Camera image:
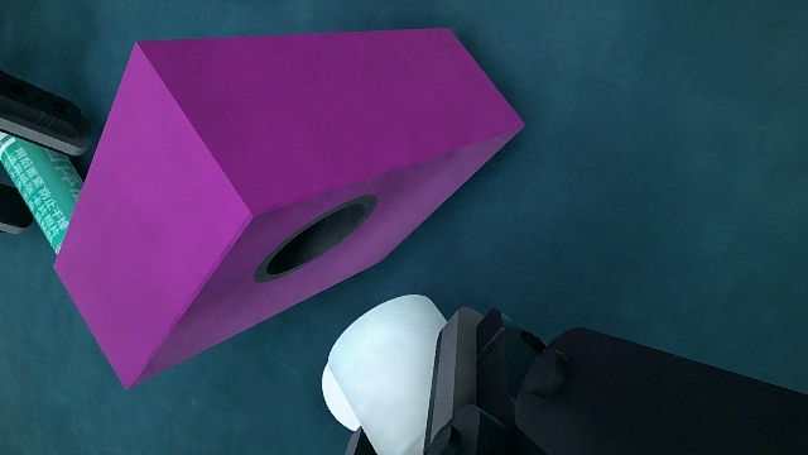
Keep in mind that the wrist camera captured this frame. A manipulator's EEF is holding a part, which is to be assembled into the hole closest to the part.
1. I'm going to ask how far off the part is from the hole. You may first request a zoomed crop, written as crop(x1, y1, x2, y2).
crop(180, 90, 510, 420)
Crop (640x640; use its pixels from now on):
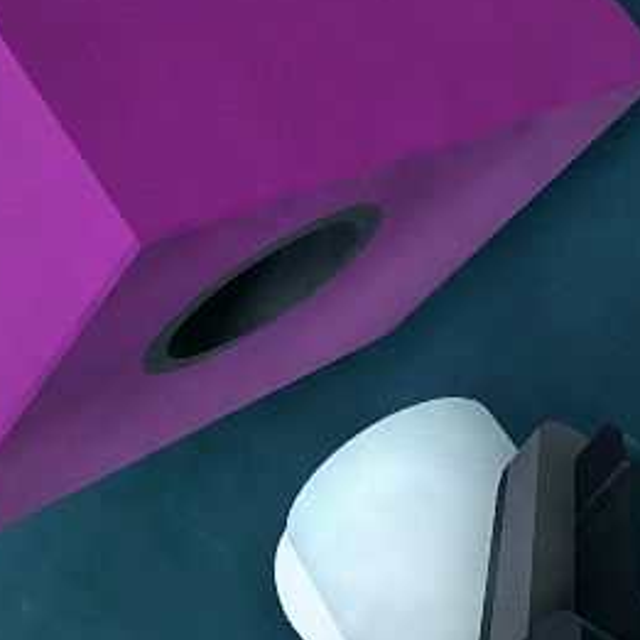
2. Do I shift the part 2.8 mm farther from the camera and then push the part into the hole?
Not yet. Swing the part's tail end 24 degrees farther from the camera, pivoting on its leading end. Then make that move, and slide it straight in.
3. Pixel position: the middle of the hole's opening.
(266, 291)
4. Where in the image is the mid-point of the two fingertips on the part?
(515, 635)
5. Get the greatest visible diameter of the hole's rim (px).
233
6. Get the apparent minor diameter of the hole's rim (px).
54
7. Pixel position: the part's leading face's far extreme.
(419, 521)
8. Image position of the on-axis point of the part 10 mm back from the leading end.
(441, 554)
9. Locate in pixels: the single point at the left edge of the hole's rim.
(169, 356)
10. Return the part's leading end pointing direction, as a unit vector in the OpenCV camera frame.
[-0.51, -0.65, 0.56]
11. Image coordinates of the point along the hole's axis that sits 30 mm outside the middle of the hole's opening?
(420, 514)
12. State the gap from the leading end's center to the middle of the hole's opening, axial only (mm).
25.4
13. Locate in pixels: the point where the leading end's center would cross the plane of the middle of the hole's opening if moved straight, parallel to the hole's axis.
(260, 287)
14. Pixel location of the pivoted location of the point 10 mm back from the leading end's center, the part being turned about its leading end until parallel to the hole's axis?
(447, 559)
